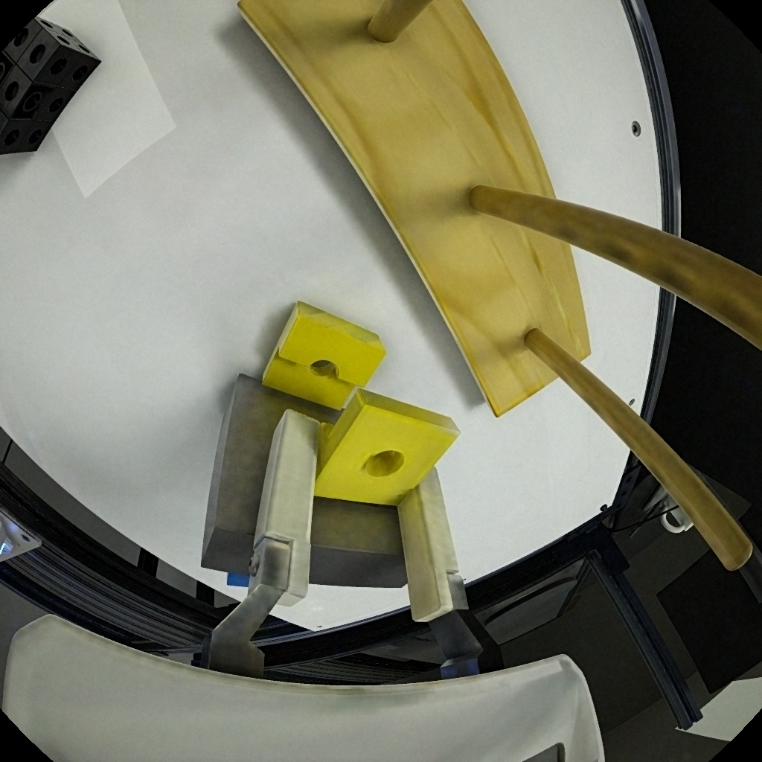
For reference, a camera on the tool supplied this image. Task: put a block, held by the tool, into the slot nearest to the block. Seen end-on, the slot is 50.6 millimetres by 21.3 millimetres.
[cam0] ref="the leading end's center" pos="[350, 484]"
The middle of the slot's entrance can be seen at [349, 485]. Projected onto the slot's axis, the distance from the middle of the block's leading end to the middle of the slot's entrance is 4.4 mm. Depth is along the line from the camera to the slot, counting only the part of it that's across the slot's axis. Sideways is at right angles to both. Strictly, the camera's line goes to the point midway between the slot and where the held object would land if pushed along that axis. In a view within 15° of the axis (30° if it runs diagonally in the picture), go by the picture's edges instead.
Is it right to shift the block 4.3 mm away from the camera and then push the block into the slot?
Not yet. Turn the block 5° clockwise, as seen from its tail end. Then make that move, and slide it straight in.
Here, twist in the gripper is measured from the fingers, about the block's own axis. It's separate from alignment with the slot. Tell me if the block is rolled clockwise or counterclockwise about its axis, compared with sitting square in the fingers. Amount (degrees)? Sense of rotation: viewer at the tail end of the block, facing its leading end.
counterclockwise, 11°
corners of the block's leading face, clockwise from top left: [299, 460], [385, 476], [398, 506], [305, 494]
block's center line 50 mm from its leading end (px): [408, 405]
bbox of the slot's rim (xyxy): [299, 458, 396, 510]
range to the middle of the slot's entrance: 17.2 cm
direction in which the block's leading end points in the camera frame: [-0.51, 0.78, 0.37]
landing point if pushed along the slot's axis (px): [346, 490]
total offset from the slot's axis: 4.3 mm
